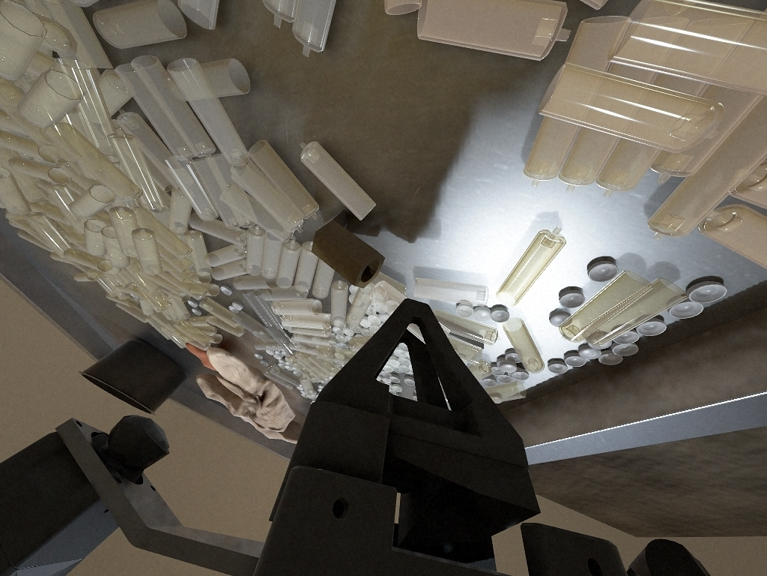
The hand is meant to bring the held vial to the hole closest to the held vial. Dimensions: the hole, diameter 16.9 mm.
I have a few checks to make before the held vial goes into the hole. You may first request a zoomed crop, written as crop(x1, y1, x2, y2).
crop(310, 230, 410, 330)
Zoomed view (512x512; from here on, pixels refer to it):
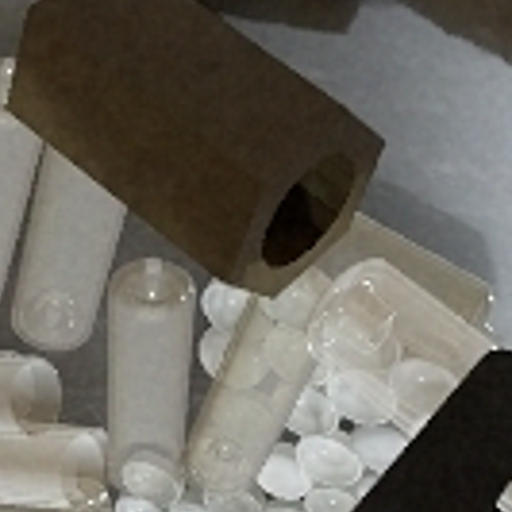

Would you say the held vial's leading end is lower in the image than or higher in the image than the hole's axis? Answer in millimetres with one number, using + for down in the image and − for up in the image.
7

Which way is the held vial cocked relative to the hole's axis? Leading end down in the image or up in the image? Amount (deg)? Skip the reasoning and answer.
0 degrees

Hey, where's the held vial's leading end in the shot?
(311, 280)

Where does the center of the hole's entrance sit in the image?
(310, 210)

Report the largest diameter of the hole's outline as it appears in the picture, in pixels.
140

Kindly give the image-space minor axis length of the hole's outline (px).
55

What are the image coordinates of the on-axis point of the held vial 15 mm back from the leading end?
(405, 354)

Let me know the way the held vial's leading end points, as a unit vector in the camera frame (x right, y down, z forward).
[-0.75, -0.58, 0.31]

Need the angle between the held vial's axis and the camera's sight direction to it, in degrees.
69

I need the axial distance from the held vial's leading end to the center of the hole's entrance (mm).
5

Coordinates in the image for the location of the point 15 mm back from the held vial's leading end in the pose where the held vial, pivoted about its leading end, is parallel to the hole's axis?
(406, 353)

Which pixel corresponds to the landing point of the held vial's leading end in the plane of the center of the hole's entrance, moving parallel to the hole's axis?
(281, 257)

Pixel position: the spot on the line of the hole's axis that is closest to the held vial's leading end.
(340, 233)
